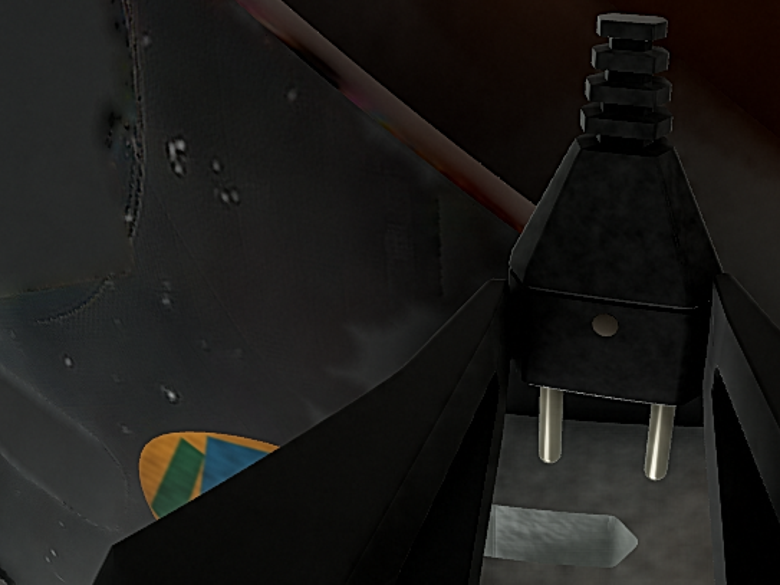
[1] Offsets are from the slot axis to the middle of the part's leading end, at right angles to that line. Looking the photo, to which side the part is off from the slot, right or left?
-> Right
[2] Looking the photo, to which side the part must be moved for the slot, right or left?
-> Left
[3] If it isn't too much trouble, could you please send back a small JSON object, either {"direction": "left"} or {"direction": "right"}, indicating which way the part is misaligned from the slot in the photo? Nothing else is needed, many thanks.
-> {"direction": "right"}
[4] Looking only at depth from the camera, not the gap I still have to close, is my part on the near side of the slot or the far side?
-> It's on the near side.
